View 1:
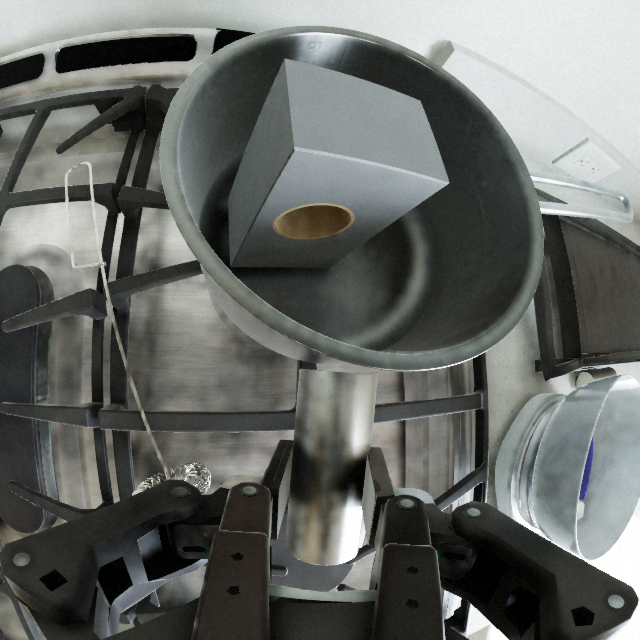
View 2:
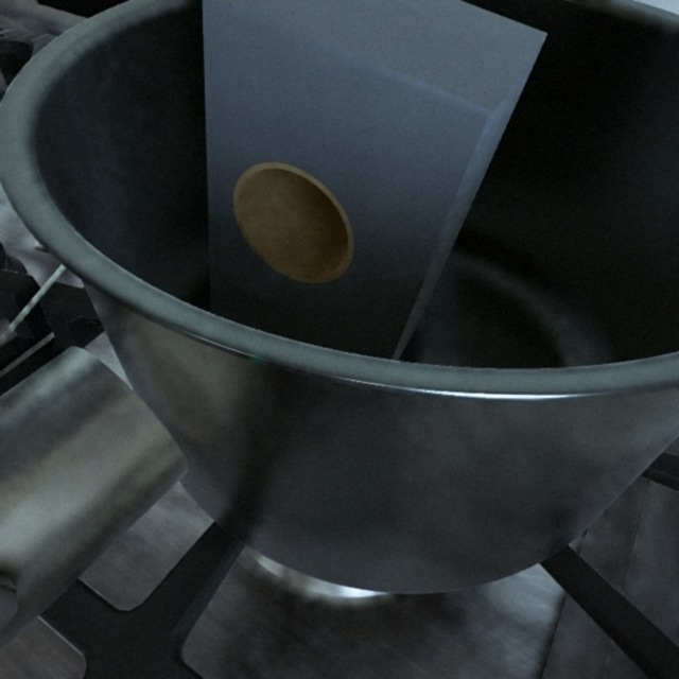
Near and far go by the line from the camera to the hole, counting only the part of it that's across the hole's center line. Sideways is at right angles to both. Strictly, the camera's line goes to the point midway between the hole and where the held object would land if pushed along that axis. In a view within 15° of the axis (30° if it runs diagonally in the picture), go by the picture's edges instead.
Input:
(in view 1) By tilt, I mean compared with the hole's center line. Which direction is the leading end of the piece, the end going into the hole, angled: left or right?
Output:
right
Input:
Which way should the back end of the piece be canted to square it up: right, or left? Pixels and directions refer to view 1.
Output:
It should be canted right.
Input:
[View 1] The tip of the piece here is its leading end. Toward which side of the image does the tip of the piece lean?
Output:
Right
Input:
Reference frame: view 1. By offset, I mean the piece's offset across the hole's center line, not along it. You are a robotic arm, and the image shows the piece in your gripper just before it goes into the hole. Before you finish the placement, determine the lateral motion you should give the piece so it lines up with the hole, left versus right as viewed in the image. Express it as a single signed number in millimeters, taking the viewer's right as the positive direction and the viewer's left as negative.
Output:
-2.6 mm
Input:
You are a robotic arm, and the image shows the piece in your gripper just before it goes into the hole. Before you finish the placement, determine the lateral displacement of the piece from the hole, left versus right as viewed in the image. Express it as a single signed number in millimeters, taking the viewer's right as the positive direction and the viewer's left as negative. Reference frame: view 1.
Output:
+2.6 mm
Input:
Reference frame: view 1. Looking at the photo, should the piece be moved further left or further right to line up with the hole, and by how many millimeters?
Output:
Further left, 2.6 mm
